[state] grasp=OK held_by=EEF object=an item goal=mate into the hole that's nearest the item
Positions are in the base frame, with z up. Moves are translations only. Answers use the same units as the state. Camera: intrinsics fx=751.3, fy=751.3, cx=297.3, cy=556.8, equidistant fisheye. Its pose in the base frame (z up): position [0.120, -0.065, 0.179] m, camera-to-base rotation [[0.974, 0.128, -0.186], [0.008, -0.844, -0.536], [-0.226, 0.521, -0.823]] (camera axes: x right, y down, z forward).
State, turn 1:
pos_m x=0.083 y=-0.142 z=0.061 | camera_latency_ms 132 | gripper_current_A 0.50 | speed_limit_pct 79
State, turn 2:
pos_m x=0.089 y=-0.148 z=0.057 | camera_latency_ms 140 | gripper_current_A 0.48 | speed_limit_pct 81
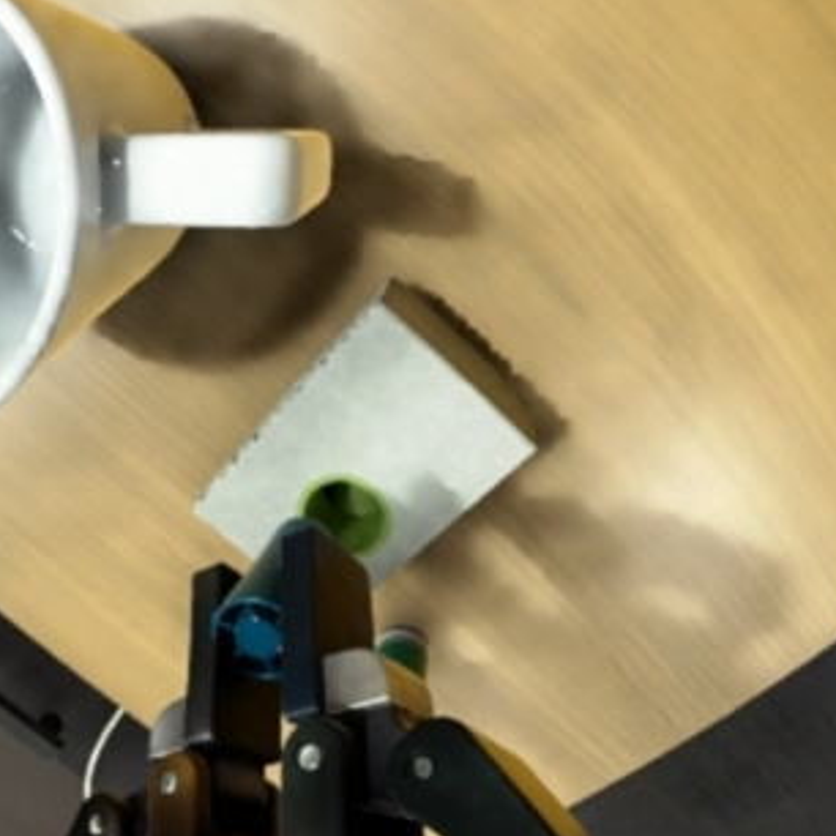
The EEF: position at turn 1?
x=0.083 y=-0.142 z=0.061
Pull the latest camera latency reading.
140 ms
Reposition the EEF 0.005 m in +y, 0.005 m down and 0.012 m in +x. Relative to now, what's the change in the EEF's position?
x=0.012 y=0.005 z=-0.005
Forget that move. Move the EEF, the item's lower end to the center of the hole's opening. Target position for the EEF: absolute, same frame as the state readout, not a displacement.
x=0.094 y=-0.155 z=0.032
